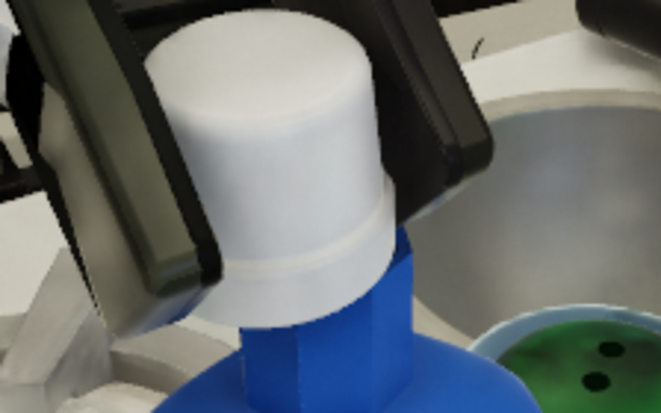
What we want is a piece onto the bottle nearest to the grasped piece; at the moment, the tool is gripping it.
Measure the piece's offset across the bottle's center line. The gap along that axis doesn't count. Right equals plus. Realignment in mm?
5 mm

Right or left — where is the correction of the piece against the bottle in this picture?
Right

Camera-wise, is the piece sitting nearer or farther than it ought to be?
nearer

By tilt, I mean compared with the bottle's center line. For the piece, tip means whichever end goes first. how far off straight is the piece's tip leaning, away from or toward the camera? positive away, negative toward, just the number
+6.4°

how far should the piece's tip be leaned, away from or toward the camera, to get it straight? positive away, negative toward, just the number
-6.4°
